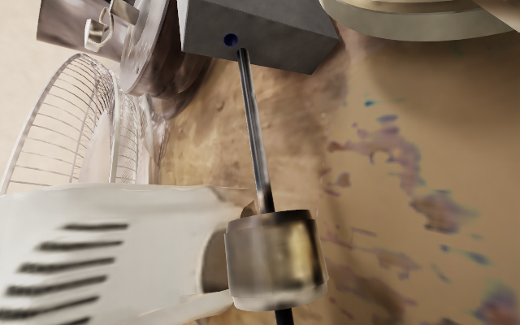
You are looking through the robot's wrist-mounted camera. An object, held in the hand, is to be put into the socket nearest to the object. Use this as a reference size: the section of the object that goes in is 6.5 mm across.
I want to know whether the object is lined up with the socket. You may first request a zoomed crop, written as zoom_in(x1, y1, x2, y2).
zoom_in(180, 10, 280, 110)
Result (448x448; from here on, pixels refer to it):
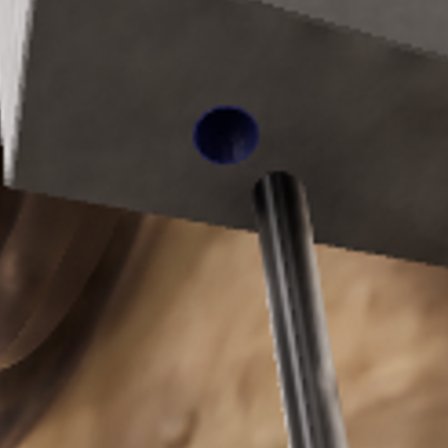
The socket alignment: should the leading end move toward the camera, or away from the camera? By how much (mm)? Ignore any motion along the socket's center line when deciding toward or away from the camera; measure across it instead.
Toward, 4.2 mm
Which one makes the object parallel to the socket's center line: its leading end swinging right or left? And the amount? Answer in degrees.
Left, 3 deg
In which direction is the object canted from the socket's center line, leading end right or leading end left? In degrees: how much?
Right, 3 deg
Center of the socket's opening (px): (226, 136)
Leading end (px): (277, 187)
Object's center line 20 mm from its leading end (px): (297, 317)
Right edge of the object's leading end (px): (303, 183)
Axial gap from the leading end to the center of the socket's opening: 5.4 mm
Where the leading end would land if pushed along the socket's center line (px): (270, 156)
